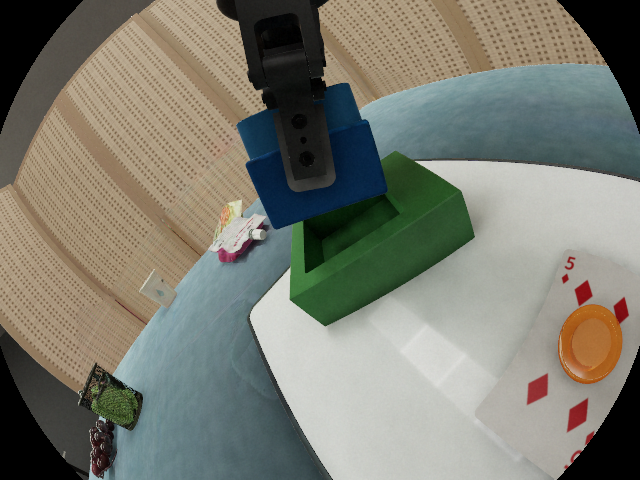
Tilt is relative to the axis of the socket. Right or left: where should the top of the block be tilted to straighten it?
left
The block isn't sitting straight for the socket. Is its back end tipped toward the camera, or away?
Away
